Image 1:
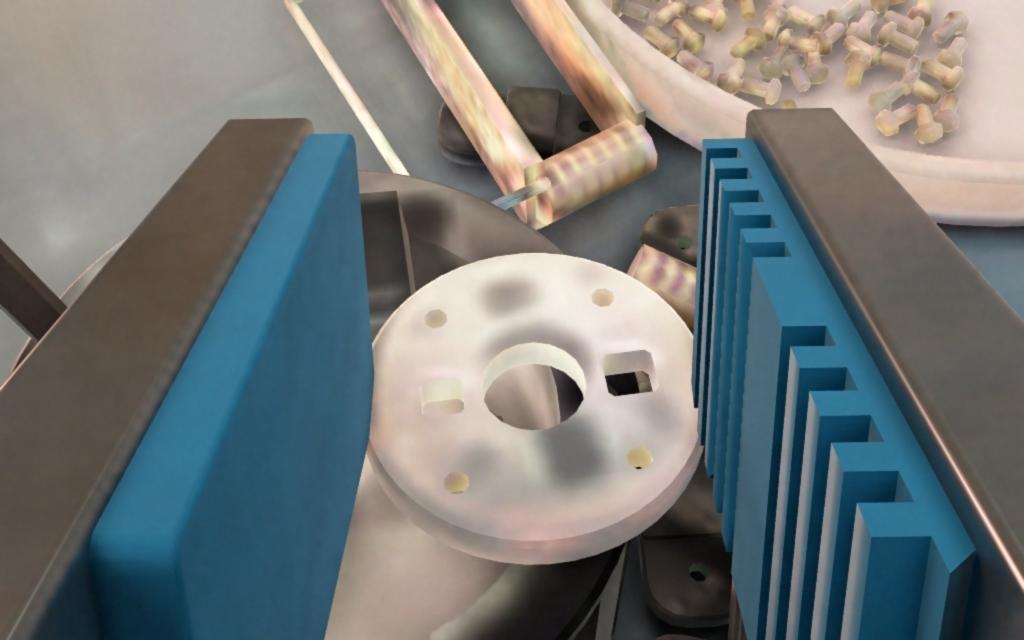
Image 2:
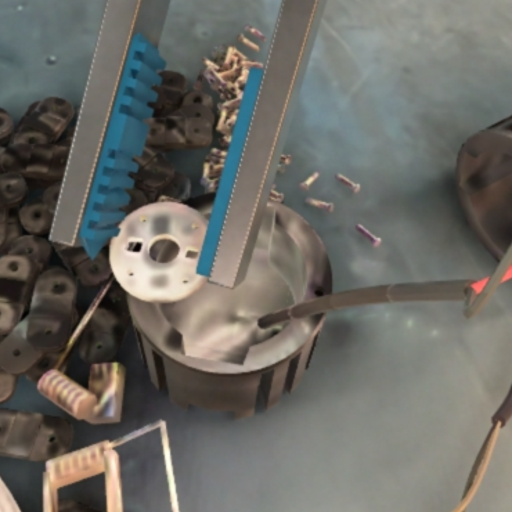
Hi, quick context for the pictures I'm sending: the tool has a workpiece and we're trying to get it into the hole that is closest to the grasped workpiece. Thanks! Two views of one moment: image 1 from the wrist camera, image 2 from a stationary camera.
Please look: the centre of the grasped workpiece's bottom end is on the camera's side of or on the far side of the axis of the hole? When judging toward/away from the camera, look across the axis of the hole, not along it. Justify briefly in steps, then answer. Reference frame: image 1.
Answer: Image 1: bottom at (533,406), hole at (312,424)
Image 2: bottom at (164,253), hole at (231,275)
Let g be the gap along the axis, d the offset away from image 1's camera, and s the offset to the right in image 1
s ≈ 16.7 mm
In image 1 it looks -4.1 mm out along the axis: 0.48 g + 0.86 d - 0.16 s = -4.1
In image 2 it looks 5.0 mm out along the axis: 0.44 g - 0.9 d + 0.06 s = 5.0
Solving: g = 2.7 mm, d = -3.1 mm
Answer: Camera's side
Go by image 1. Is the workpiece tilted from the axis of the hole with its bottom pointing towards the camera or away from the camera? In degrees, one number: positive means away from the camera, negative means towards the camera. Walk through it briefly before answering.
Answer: If it were straight, the workpiece would be seen about 28° from end-on
It's seen about 33° from end-on
Its rear end leans 33 - 28 = 5° away from the camera, so its bottom points towards the camera
Answer: -5
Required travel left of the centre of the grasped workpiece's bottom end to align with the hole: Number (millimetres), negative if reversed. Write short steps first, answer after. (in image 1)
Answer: Bottom at (533,406), hole at (312,424)
Gap along the axis ≈ 2.8 mm
Pushed straight in, it lands at (533,422)
Its miss has a component of 218.0 px right
Scale that way ≈ 13.09 px/mm
Offset = 218.0 / 13.09 = 16.7 mm
Answer: 16.7
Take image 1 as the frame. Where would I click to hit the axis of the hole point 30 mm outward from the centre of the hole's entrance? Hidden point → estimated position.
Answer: (229,180)
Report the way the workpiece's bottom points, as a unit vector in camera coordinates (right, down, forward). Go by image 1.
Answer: [0.03, 0.60, 0.80]
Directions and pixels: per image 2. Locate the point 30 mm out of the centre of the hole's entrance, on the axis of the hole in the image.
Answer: (234,213)
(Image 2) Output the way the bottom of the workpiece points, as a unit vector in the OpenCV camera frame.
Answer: [-0.12, 0.46, 0.88]
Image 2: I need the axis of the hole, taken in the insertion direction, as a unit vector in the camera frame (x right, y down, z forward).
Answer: [-0.13, 0.54, 0.84]
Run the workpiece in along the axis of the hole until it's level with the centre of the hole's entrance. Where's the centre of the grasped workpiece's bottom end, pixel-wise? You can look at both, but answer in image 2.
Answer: (165,258)
